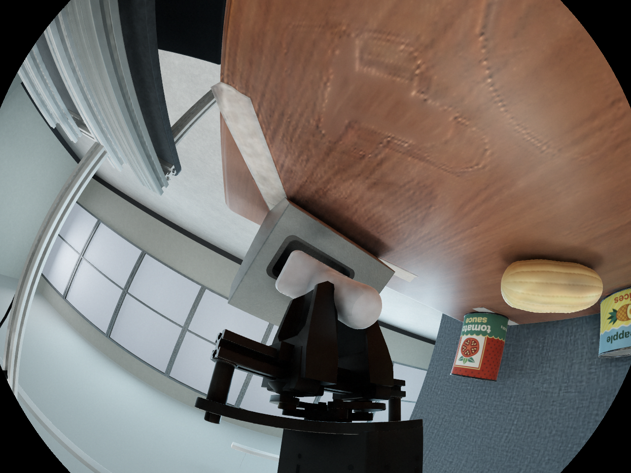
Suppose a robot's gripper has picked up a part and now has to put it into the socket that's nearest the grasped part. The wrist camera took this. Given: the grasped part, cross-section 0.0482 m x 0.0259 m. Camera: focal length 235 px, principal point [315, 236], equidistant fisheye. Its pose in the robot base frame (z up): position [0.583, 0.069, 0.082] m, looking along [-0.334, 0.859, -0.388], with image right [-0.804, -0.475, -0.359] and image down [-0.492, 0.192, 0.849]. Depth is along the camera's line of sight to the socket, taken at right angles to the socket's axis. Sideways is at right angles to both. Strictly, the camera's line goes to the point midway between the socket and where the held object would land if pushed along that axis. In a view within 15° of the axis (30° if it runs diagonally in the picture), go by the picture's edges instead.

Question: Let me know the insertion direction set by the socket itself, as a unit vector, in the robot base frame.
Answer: [0.00, 0.86, -0.51]
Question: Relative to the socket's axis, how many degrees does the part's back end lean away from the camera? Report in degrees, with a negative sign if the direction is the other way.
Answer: -8
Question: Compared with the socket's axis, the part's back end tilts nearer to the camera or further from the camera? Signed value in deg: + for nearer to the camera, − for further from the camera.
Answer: 8
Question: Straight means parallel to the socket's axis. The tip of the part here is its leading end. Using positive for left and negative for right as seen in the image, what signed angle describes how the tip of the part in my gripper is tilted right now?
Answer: 16°
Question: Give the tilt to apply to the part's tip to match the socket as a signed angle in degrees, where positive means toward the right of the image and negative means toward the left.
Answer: +16°
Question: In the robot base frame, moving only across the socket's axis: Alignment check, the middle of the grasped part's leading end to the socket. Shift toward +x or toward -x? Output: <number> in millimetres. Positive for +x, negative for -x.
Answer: -1.9
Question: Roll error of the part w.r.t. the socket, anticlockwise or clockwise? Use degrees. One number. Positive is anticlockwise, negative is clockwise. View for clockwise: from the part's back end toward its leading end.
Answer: 0
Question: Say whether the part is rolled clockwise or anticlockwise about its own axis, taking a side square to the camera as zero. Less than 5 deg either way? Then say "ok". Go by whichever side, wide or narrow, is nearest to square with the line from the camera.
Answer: ok
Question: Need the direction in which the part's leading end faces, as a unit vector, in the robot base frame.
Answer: [0.03, 0.97, -0.23]
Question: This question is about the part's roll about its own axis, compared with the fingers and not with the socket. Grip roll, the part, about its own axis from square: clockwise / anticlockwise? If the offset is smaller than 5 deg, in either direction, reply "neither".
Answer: neither
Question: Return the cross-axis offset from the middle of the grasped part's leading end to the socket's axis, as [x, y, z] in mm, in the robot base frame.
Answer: [-1.9, 0.0, 0.0]
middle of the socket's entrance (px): [312, 273]
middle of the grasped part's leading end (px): [316, 284]
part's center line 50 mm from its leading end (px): [365, 309]
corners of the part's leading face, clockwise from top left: [293, 247], [355, 281], [337, 316], [272, 287]
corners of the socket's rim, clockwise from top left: [292, 237], [352, 272], [329, 303], [269, 273]
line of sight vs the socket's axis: 28 deg
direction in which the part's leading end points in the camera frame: [-0.40, -0.03, 0.92]
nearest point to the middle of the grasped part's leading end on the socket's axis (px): [319, 286]
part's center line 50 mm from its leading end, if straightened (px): [344, 337]
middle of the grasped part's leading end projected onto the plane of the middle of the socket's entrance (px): [310, 272]
